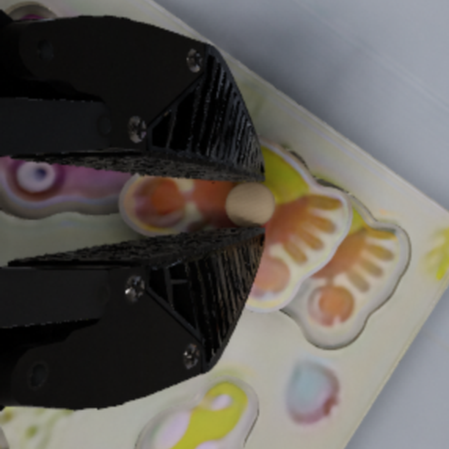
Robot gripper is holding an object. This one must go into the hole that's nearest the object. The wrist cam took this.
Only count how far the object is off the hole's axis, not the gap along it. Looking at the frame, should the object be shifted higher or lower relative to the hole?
Lower
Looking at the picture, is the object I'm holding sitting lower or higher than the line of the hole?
higher
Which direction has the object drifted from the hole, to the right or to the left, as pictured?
It has drifted to the left.
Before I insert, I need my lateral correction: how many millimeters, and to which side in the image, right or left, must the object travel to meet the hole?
19.3 mm, right
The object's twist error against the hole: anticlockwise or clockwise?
The twist error is clockwise.
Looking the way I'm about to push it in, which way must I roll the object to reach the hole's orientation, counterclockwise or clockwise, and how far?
Counterclockwise, 2°.
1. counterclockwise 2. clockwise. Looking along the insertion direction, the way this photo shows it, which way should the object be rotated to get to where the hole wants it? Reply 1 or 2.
1
